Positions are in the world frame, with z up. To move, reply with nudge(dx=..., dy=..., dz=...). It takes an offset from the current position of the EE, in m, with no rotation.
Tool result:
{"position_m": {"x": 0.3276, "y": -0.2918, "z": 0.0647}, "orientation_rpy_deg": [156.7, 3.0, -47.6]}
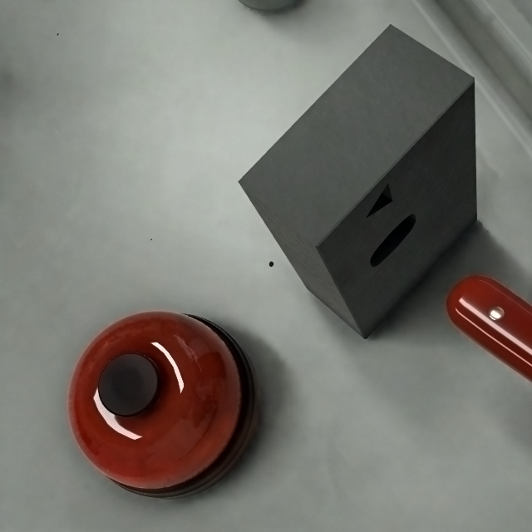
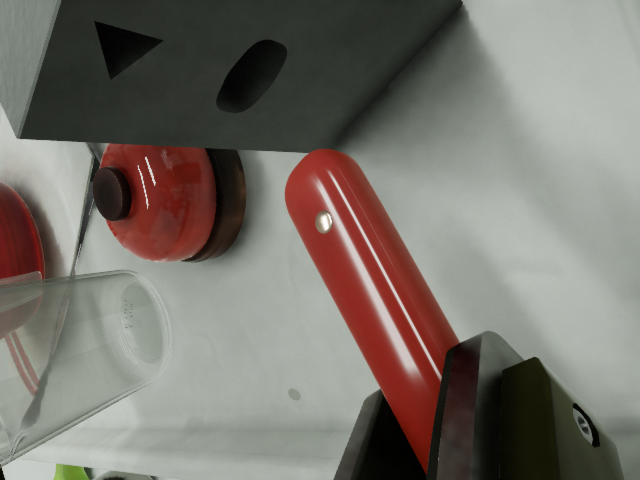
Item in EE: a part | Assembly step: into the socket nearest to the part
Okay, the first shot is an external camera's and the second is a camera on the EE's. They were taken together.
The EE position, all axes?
{"x": 0.3276, "y": -0.2918, "z": 0.0647}
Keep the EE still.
nudge(dx=0.0000, dy=0.0000, dz=0.0000)
